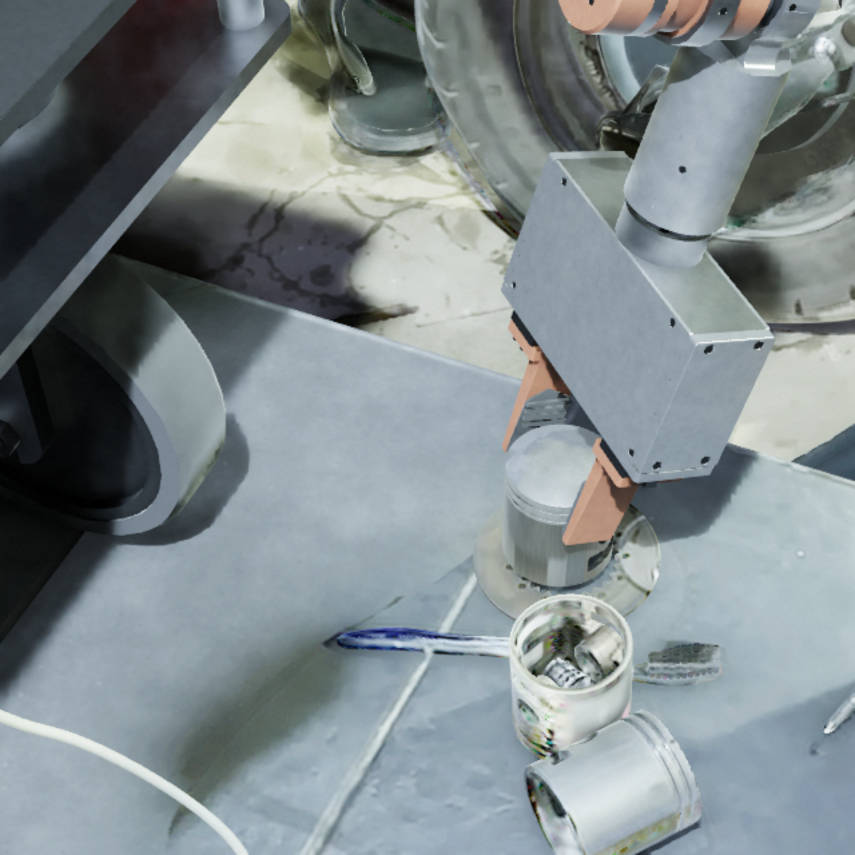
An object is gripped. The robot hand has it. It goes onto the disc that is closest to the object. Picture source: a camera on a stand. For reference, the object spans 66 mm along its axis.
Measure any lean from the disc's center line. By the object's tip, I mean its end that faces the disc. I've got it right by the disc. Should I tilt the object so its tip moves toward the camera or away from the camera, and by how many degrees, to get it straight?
Tip away from the camera, 2°
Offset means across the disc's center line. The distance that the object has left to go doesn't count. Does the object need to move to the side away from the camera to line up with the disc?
No
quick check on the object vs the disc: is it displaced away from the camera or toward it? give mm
away from the camera, 2 mm
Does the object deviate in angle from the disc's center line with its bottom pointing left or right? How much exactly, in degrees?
left, 3°
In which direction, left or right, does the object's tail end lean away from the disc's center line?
right
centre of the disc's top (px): (566, 555)
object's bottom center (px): (557, 544)
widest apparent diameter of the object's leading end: 110 px
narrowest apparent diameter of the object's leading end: 82 px
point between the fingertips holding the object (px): (555, 490)
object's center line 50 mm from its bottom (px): (561, 478)
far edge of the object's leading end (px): (556, 504)
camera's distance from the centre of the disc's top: 107.6 cm
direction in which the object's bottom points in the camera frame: [0.00, 0.70, 0.71]
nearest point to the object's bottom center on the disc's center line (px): (566, 548)
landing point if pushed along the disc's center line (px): (557, 552)
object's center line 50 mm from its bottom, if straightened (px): (556, 481)
